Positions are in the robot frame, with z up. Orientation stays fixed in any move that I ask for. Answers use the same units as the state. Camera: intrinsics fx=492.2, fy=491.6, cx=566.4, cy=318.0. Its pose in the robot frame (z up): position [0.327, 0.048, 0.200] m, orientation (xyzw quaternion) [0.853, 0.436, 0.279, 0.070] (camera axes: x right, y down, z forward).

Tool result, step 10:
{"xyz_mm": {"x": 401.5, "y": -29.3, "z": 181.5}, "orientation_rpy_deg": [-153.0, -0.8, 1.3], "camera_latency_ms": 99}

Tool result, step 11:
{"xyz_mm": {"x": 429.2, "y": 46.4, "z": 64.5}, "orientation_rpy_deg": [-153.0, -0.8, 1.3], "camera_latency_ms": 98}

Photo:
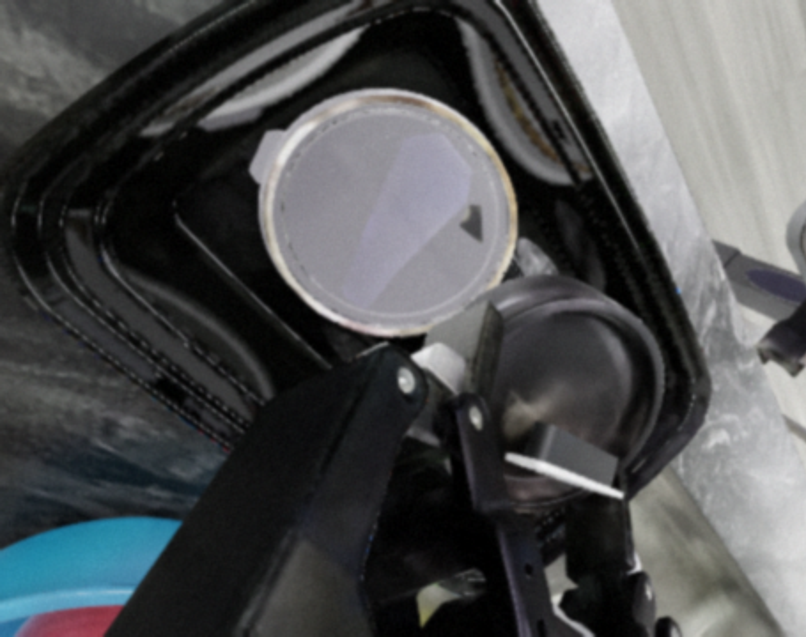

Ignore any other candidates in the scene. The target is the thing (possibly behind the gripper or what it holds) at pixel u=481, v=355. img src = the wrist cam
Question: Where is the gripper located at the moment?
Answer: {"x": 429.2, "y": 46.4, "z": 64.5}
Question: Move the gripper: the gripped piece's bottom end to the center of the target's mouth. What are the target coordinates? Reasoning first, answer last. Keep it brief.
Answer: Now at {"x": 429.2, "y": 46.4, "z": 64.5}
Move by {"x": -15.8, "y": -9.9, "z": -7.0}
x: 429.2 - 15.8 = 413.4
y: 46.4 - 9.9 = 36.5
z: 64.5 - 7.0 = 57.5
So: {"x": 413.4, "y": 36.5, "z": 57.5}
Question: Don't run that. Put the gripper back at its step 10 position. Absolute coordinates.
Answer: {"x": 401.5, "y": -29.3, "z": 181.5}
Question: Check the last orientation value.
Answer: [-153.0, -0.8, 1.3]
